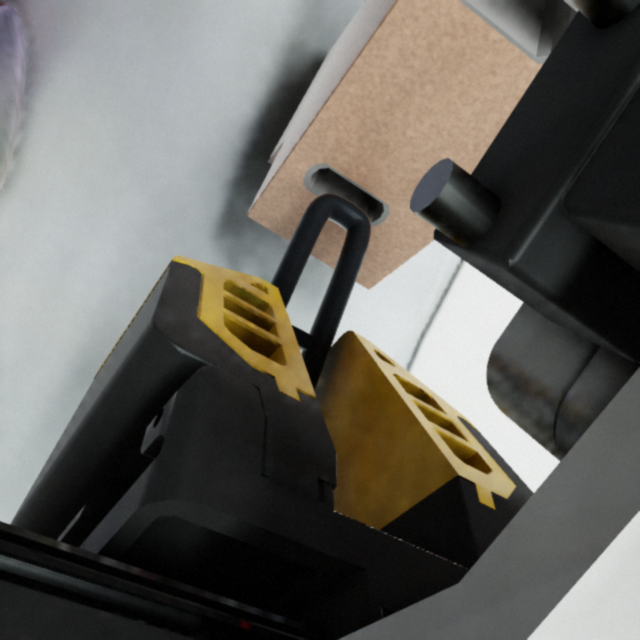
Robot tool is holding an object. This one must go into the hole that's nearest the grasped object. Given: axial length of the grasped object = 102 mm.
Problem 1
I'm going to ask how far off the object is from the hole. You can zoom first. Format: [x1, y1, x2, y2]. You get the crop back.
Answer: [230, 140, 460, 370]
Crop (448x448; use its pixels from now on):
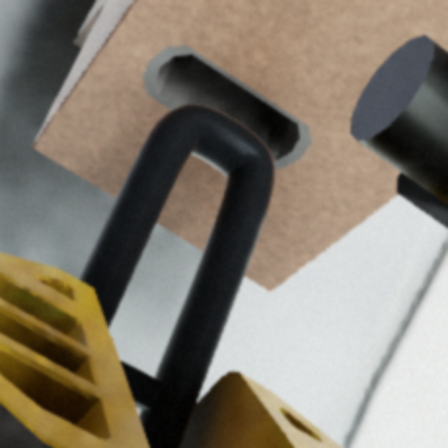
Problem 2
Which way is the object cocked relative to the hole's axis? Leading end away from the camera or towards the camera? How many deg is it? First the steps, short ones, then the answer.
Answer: Leading end at [228, 122]
30 mm back along its center line: [150, 307]
If it were straight, that would be at [164, 286]
The difference has a component of 29.1 px away from the camera
At about 4.32 px/mm, that's 29.1 / 4.32 = 6.7 mm
Its rear end leans asin(6.7 / 30) = 13° that way, so its leading end points towards the camera
Answer: towards, 13°
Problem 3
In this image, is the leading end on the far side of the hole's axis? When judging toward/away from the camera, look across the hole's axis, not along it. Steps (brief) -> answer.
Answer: Leading end at [228, 122], hole at [227, 110]
Gap along the axis ≈ 3.8 mm
Pushed straight in, it lands at [235, 104]
Its miss has a component of 8.9 px towards the camera
Scale that way ≈ 4.99 px/mm
Offset = 8.9 / 4.99 = 1.8 mm
Answer: no
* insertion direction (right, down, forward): [0.29, -0.80, 0.52]
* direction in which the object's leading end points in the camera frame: [0.36, -0.88, 0.32]
